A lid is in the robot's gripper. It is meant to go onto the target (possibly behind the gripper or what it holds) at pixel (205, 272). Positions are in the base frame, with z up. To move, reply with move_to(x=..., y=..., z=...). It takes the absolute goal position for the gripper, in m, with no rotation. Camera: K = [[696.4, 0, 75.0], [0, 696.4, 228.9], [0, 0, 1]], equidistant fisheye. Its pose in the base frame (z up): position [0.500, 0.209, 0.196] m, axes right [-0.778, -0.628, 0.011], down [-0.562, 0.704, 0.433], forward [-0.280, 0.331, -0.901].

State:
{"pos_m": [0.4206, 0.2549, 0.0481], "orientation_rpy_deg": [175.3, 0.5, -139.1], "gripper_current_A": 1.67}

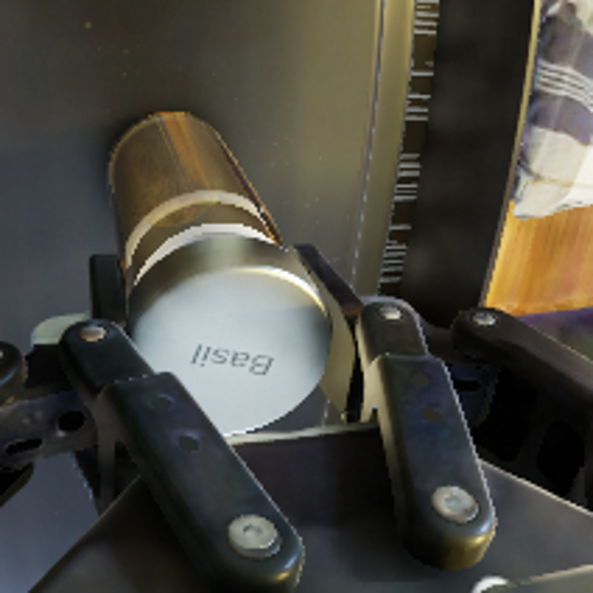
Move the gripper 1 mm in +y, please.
move_to(x=0.4206, y=0.2559, z=0.0481)
